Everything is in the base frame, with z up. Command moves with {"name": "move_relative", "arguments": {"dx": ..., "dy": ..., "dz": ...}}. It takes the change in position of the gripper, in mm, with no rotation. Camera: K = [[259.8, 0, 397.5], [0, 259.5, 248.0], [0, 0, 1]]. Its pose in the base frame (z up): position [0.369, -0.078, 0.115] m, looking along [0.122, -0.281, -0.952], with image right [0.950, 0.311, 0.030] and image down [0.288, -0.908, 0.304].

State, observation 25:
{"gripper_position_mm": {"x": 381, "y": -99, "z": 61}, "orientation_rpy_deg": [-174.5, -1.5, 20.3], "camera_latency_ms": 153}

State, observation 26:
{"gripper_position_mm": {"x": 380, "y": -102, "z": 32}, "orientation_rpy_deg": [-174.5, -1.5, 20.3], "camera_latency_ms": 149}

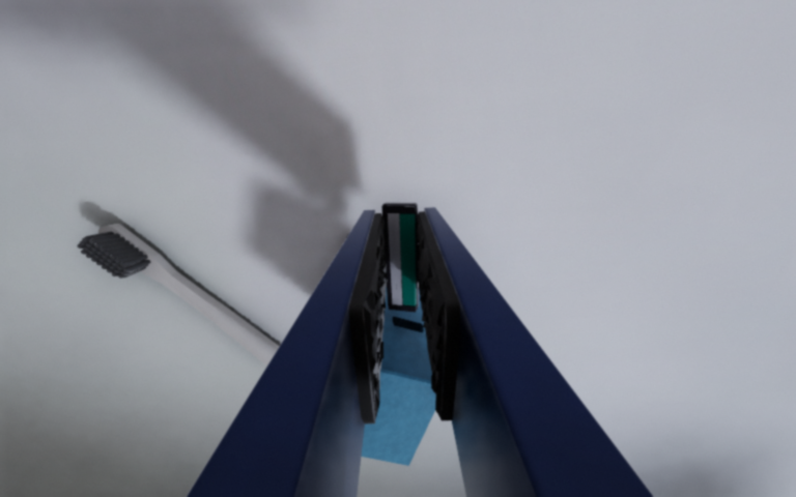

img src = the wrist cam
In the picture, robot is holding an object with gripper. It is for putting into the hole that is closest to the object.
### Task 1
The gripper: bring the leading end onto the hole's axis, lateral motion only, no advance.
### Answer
{"name": "move_relative", "arguments": {"dx": 4, "dy": 0, "dz": -1}}
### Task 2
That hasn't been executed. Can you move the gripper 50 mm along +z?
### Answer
{"name": "move_relative", "arguments": {"dx": 0, "dy": 0, "dz": 50}}
